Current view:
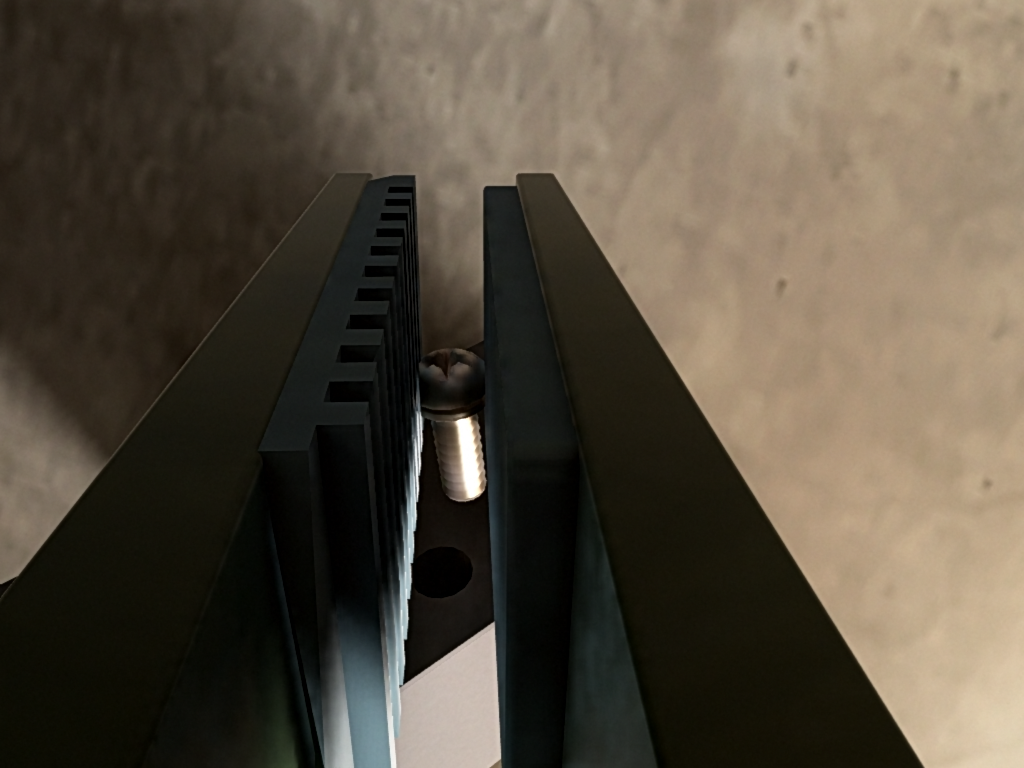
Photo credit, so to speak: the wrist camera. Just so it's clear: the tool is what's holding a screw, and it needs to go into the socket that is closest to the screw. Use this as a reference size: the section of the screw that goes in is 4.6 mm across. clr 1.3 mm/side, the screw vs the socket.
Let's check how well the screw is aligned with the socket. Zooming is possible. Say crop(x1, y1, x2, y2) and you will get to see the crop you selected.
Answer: crop(310, 320, 670, 680)
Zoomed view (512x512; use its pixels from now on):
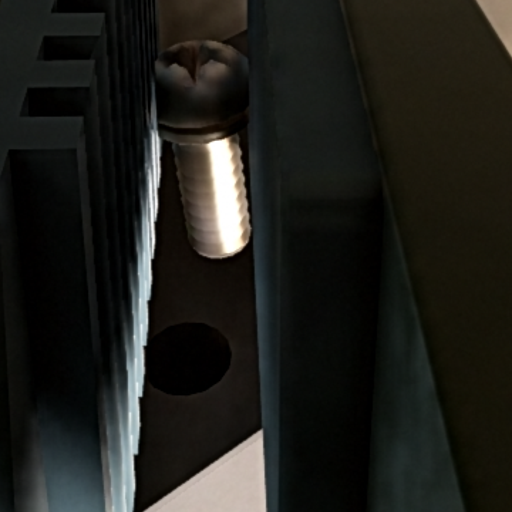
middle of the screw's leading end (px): [220, 237]
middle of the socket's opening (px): [186, 357]
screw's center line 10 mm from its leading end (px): [204, 132]
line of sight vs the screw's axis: 46.6°
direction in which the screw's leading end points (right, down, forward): [0.08, 0.80, 0.60]
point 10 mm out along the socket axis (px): [171, 274]
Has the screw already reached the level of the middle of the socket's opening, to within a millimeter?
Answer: no
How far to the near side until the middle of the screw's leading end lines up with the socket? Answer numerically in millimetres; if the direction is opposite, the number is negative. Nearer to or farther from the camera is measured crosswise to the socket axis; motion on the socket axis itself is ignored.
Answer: 0.2
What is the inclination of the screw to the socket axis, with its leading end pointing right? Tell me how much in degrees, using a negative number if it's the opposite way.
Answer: 0.6
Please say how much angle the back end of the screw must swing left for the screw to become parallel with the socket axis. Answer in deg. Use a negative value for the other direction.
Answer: -0.6
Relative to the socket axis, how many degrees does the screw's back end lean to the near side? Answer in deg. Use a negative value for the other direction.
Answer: -3.0
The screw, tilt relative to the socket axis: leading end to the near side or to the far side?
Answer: near side
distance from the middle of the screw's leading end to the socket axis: 4.0 mm
